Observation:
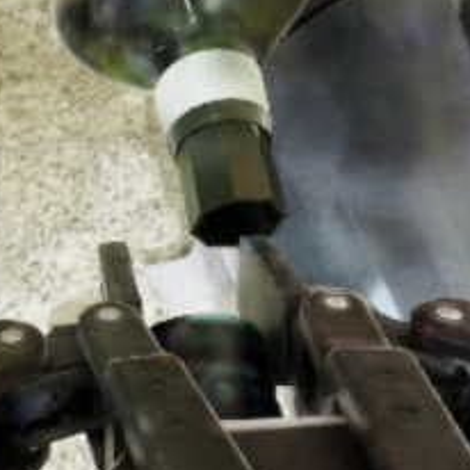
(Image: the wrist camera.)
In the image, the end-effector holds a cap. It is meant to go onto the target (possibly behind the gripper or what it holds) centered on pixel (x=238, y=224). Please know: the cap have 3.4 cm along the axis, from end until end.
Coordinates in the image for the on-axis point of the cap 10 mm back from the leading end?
(203,387)
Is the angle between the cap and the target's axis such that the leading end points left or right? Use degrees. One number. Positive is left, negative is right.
1
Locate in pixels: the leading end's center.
(196,348)
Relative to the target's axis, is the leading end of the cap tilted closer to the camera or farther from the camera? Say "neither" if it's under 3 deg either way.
Farther
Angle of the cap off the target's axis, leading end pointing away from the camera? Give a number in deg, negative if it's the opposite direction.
8
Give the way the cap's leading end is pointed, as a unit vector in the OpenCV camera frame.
[-0.04, -0.76, 0.65]
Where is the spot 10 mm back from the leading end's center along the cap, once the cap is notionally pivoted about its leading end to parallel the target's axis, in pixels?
(203,390)
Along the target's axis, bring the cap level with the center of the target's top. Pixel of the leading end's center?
(175,224)
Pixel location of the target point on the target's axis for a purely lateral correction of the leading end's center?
(266,347)
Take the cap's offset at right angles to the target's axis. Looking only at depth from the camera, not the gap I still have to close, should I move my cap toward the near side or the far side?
Toward the far side.
